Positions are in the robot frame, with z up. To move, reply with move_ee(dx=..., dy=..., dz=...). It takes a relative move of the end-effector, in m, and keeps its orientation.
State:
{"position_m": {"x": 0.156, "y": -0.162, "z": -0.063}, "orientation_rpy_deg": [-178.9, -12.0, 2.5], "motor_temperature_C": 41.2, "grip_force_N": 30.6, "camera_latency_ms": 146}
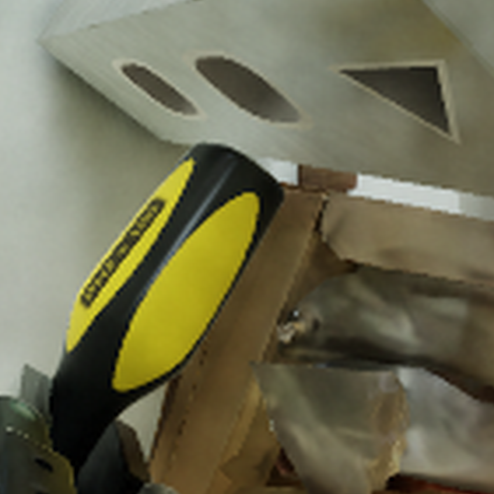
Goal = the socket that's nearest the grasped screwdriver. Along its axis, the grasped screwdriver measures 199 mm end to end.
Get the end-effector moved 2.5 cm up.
move_ee(dx=0.000, dy=0.000, dz=0.025)
